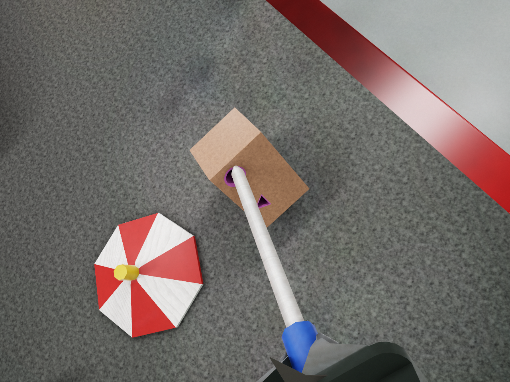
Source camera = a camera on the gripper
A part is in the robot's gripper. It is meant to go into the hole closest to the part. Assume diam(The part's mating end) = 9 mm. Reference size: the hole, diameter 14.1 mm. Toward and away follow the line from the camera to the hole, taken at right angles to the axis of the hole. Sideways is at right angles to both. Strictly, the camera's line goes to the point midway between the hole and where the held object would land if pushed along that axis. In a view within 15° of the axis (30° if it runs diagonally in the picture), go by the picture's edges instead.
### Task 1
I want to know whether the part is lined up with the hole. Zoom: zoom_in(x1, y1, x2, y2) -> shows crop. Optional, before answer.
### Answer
zoom_in(190, 110, 290, 210)
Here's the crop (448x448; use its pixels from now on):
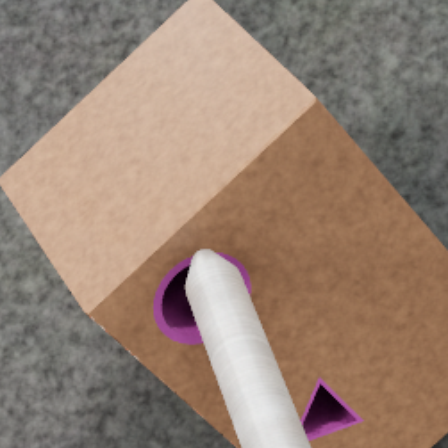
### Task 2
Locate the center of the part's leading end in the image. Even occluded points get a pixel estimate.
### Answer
(203, 258)
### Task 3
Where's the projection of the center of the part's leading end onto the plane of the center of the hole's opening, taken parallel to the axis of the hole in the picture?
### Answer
(198, 252)
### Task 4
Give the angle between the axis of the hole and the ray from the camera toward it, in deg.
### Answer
37
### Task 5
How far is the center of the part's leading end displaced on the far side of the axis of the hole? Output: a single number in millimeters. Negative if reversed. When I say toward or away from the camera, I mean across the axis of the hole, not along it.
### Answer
-7.7
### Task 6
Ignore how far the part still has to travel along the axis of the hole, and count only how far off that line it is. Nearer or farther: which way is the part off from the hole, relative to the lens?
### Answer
Nearer
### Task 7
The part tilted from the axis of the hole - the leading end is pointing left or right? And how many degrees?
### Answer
11° right
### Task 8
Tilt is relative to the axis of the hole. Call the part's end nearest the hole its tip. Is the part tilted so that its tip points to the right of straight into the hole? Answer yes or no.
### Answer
yes
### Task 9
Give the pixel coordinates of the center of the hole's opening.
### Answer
(202, 298)
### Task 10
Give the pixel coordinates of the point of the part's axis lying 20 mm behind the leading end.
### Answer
(232, 334)
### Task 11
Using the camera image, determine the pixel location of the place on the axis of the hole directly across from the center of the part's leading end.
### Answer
(207, 305)
